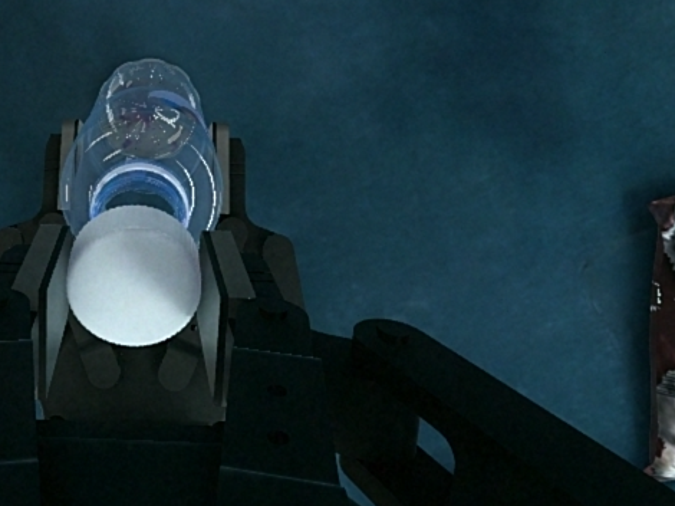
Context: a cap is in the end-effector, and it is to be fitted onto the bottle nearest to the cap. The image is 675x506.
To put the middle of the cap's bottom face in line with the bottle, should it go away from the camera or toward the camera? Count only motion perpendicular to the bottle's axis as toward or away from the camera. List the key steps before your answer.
Leading end at [134, 263], bottle at [138, 228]
Gap along the axis ≈ 35.7 mm
Pushed straight on, it lands at [139, 212]
Its miss has a component of 15.9 px toward the camera
Scale that way ≈ 3.17 px/mm
Offset = 15.9 / 3.17 = 5.0 mm
=> Away

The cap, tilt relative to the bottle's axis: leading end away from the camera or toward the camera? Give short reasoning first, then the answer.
Leading end at [134, 263]
10 mm back along its center line: [133, 285]
If it were straight, that would be at [132, 282]
The difference has a component of 3.4 px away from the camera
At about 4.01 px/mm, that's 3.4 / 4.01 = 0.8 mm
Its back end leans asin(0.8 / 10) = 5° that way, so its leading end points toward the camera
=> Toward

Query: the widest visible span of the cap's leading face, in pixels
130

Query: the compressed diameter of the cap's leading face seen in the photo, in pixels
114

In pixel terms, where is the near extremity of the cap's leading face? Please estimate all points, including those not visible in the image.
[140, 204]
